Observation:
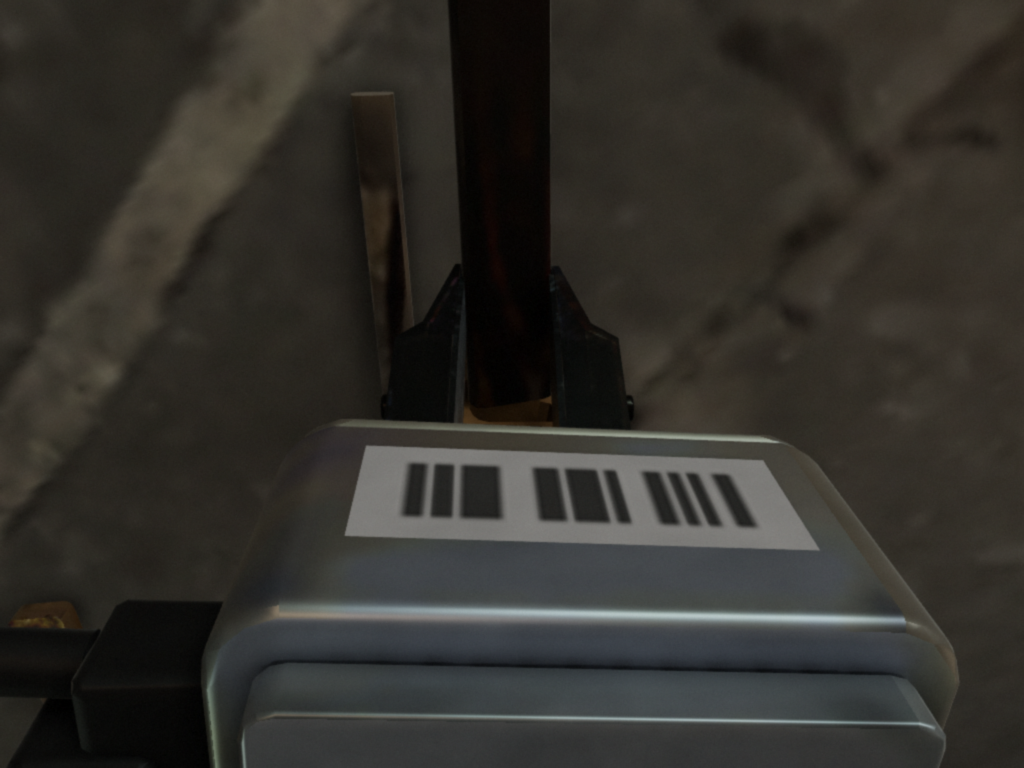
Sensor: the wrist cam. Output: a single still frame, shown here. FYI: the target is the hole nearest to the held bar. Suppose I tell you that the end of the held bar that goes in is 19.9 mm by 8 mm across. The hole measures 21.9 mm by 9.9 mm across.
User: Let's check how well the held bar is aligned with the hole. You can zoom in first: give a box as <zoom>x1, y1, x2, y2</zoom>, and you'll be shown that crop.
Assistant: <zoom>360, 100, 750, 490</zoom>
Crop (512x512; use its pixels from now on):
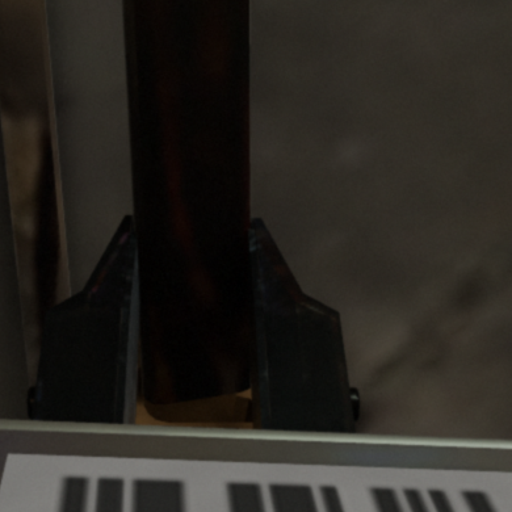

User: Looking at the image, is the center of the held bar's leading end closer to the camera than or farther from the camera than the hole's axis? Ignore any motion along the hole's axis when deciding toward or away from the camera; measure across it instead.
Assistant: Farther

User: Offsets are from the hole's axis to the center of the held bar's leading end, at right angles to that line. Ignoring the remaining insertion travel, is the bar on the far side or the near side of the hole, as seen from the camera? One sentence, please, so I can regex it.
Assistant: It is on the far side.

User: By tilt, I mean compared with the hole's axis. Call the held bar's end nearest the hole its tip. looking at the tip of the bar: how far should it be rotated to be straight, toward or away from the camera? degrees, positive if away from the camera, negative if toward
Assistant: -2.8°

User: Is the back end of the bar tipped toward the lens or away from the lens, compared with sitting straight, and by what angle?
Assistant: Toward the lens, 2.8°

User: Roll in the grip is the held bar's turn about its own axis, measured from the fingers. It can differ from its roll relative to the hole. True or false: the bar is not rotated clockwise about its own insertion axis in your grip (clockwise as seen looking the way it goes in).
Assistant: True

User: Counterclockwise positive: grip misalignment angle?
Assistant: +17.0°

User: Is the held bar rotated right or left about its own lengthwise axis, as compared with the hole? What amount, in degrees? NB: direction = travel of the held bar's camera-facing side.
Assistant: 1.1° right
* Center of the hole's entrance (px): (204,408)
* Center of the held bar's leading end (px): (197,388)
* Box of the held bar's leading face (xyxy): [142, 372, 250, 405]
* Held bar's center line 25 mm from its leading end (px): (194,260)
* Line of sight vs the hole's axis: 62.5°
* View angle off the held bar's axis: 61.1°
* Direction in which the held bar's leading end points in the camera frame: [0.02, 0.88, 0.47]
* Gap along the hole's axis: 2.7 mm
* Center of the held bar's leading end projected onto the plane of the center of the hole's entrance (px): (195,401)
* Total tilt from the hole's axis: 10.1°
